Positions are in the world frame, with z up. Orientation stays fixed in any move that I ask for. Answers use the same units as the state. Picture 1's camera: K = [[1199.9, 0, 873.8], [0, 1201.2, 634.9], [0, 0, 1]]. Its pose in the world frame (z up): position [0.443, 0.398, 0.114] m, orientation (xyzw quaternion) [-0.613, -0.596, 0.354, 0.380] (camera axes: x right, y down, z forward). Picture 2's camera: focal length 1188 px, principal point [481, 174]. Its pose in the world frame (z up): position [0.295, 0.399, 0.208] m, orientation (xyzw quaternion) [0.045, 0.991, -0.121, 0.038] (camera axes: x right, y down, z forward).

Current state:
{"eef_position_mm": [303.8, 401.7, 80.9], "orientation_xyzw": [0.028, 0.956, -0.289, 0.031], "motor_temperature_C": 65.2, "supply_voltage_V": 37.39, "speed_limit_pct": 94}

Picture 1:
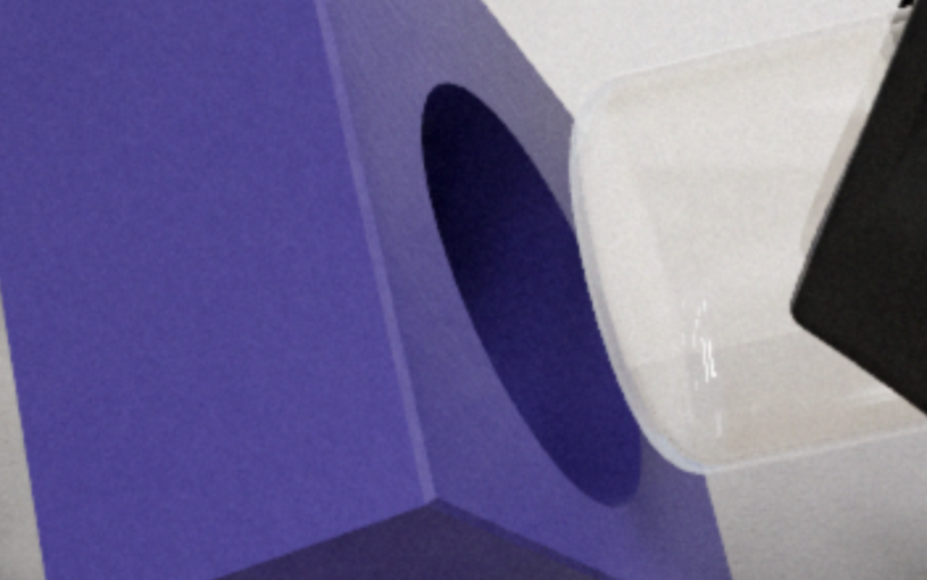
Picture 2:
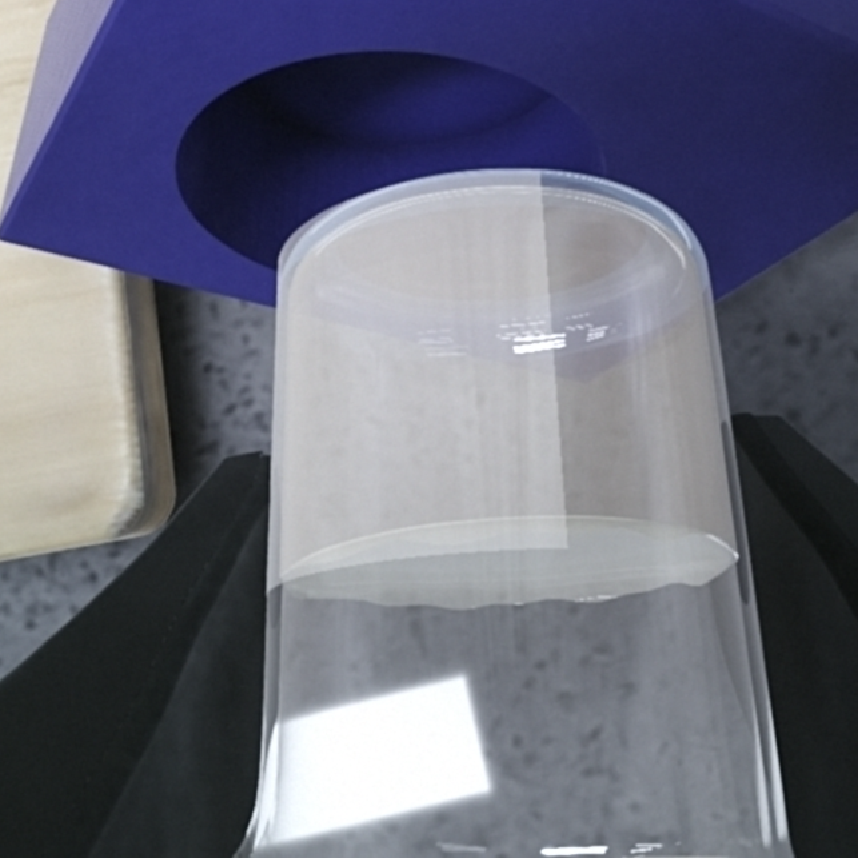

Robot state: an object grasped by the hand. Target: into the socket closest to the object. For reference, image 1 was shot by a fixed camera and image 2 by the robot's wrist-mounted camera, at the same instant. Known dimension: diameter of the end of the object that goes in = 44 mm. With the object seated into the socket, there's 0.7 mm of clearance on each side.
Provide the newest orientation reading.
[0.028, 0.956, -0.289, 0.031]
